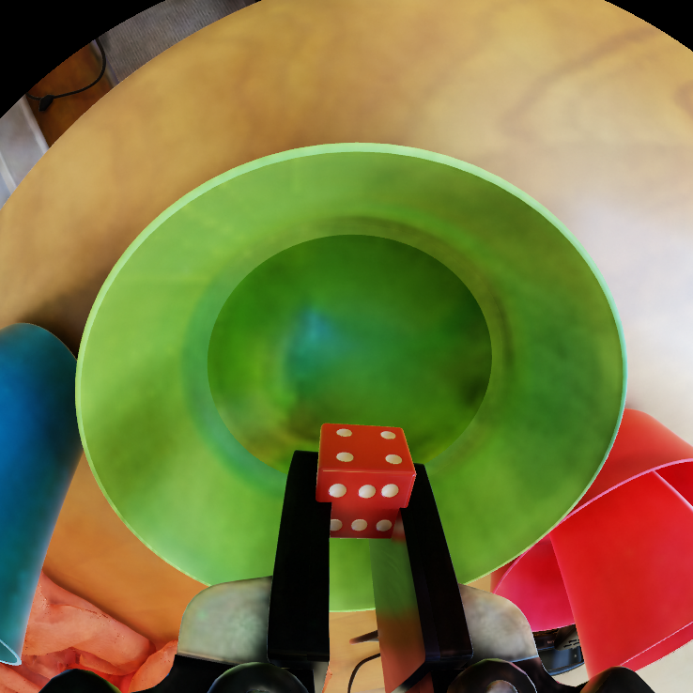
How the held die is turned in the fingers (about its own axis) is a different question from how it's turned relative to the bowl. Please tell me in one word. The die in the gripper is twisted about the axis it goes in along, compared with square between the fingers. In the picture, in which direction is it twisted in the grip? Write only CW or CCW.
CCW

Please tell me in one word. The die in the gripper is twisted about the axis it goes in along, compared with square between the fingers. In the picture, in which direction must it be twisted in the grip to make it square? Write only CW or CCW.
CW

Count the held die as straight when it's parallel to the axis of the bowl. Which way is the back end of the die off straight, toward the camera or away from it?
Toward the camera, by 7.5°.

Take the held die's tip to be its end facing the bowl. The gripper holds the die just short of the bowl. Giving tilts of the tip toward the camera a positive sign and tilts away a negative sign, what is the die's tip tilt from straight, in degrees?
-7.5°

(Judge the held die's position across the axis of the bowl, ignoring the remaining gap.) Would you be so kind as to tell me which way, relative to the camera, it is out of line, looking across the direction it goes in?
Toward the camera
